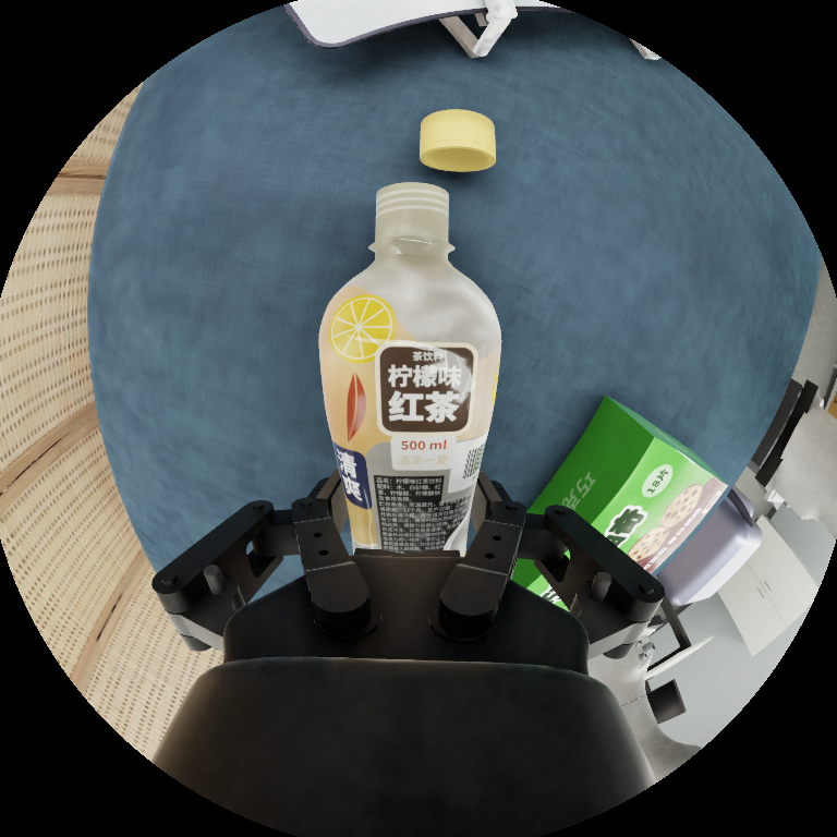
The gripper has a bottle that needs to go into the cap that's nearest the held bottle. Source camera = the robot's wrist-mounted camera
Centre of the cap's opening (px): (457, 160)
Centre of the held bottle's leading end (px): (412, 195)
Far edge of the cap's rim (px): (455, 170)
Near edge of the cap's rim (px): (460, 148)
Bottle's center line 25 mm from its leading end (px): (411, 258)
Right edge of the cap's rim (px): (490, 163)
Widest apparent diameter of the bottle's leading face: 72 px
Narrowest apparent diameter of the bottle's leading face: 23 px
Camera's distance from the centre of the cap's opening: 13.8 cm
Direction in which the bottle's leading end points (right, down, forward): [0.02, -0.93, -0.37]
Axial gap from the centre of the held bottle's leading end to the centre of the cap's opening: 2.1 cm
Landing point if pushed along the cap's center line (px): (413, 146)

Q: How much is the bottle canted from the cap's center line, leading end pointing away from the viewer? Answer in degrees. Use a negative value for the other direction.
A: +5.4

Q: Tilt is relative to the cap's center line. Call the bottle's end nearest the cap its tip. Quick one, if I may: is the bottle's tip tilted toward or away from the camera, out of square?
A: Away

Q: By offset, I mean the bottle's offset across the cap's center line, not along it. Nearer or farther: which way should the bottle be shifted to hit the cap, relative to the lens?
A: Farther
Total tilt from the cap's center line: 5.4 degrees
